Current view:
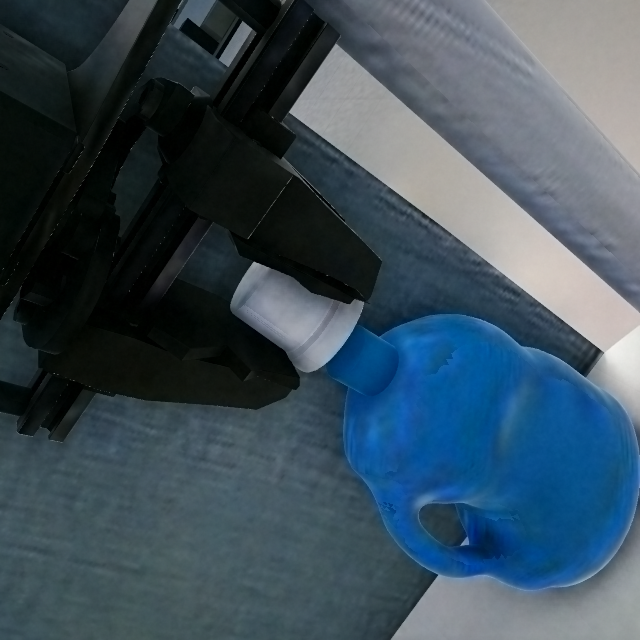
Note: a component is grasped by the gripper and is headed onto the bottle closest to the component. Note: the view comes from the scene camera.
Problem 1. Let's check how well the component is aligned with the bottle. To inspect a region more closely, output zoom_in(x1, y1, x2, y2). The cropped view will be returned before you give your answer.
zoom_in(190, 220, 430, 460)
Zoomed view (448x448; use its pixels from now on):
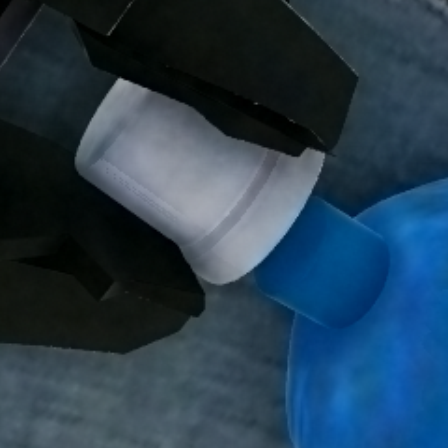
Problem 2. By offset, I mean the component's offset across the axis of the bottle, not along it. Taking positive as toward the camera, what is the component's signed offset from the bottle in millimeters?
+5 mm
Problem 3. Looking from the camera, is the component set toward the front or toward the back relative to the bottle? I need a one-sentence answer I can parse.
It is set toward the front.
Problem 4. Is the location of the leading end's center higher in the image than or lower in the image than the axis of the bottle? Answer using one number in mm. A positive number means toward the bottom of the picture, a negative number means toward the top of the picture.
-3
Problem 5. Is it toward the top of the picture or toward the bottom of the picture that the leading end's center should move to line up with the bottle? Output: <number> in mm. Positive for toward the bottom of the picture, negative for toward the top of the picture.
3
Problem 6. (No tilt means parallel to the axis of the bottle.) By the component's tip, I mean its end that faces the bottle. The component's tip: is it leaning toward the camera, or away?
toward
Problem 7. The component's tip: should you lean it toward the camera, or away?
away
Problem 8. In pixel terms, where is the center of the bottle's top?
[288, 243]
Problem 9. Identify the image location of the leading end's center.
[265, 201]
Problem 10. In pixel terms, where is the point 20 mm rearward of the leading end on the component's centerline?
[140, 118]
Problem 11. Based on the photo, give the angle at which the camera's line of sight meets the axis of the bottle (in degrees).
58 degrees
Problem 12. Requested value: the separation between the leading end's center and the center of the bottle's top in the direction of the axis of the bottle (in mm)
9 mm
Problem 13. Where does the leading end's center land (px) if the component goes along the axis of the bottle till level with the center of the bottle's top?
[316, 232]
